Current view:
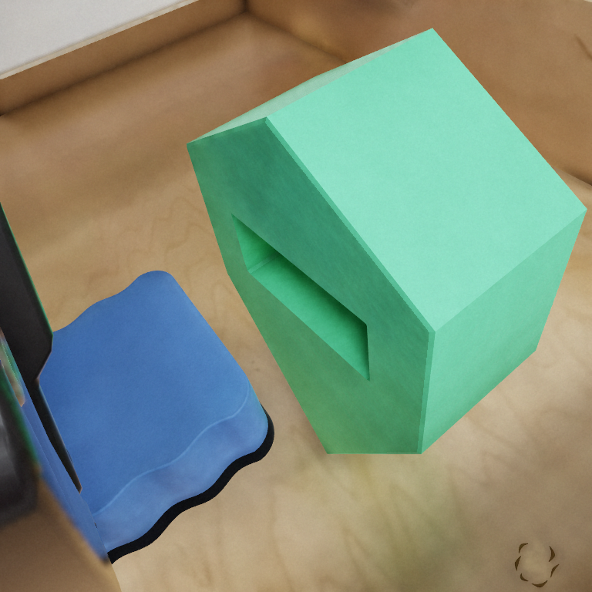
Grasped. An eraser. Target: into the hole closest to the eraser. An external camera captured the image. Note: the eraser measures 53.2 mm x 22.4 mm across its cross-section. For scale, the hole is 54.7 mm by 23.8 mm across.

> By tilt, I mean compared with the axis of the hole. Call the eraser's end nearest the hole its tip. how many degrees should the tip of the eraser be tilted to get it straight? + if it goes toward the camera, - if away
-7.5°
